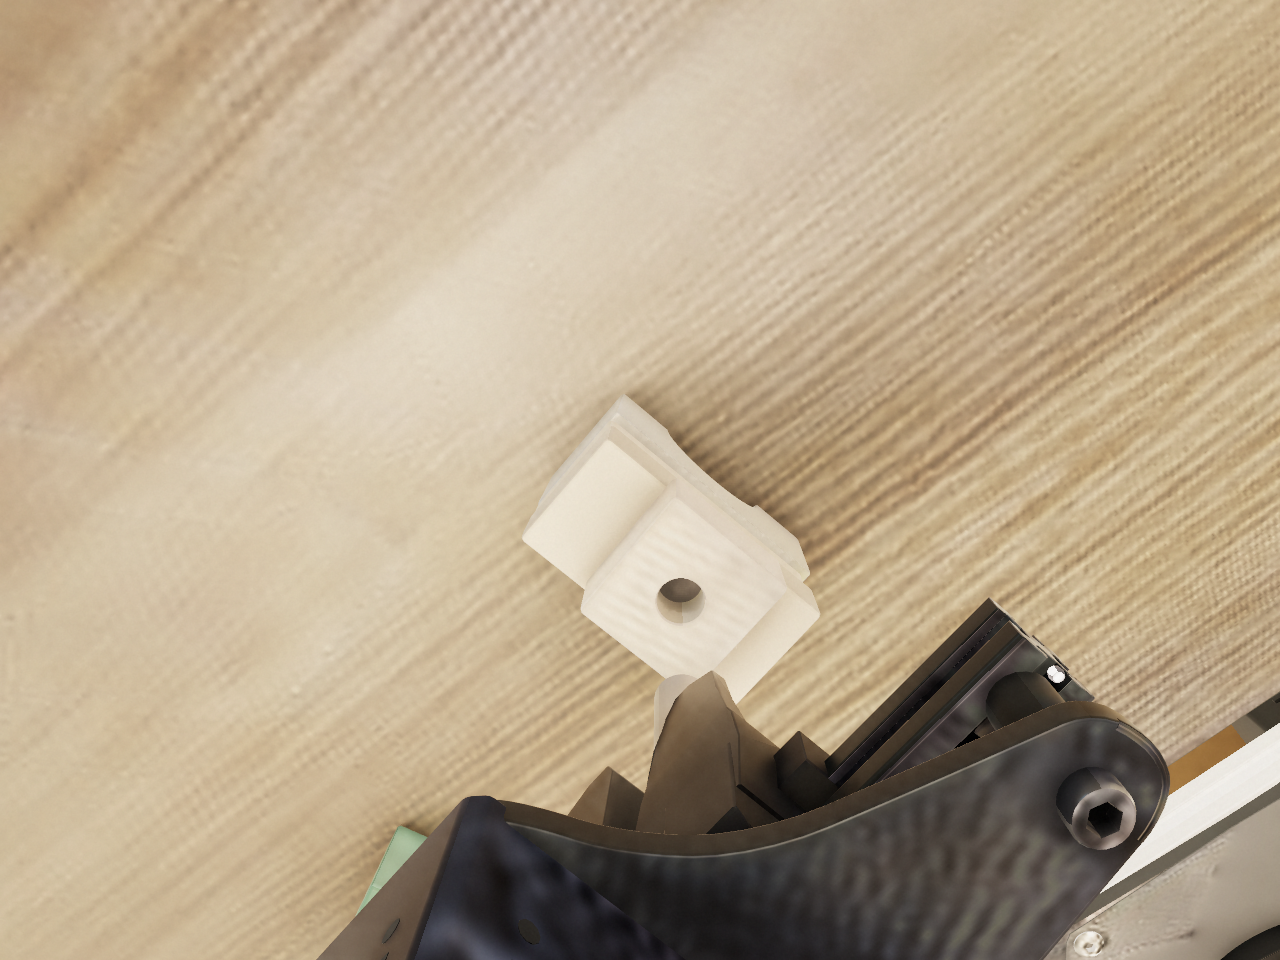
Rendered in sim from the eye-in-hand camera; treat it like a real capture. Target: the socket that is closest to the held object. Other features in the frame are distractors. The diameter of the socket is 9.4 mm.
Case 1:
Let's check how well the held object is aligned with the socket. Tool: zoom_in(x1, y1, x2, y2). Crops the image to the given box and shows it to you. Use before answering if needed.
zoom_in(540, 540, 750, 750)
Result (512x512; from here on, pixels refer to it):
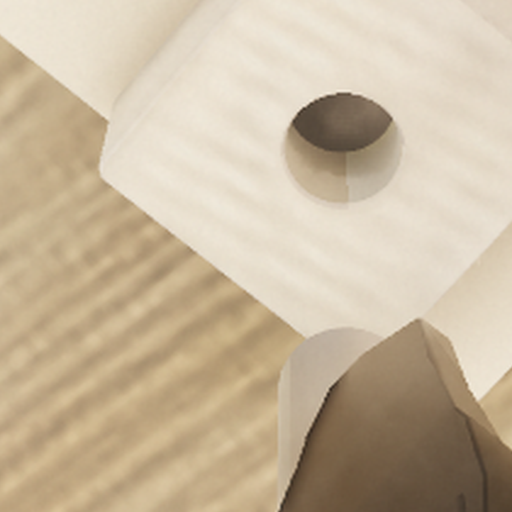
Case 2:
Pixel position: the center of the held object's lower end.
(345, 387)
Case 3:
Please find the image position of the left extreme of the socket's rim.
(283, 153)
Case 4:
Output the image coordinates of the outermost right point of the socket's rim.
(403, 151)
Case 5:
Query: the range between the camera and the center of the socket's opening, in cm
20.9 cm
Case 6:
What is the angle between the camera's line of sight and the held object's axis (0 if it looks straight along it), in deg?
25.6°
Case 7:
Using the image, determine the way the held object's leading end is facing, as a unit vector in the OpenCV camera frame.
[0.02, -0.24, 0.97]
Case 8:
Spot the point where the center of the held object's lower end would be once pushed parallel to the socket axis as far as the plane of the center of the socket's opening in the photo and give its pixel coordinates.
(342, 206)
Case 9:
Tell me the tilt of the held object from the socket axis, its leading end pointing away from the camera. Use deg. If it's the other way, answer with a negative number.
0.0
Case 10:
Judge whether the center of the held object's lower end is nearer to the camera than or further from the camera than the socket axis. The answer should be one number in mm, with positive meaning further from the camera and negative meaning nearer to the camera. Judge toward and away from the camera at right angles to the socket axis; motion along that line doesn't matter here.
4.6
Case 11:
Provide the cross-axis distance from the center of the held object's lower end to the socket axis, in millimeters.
4.7 mm
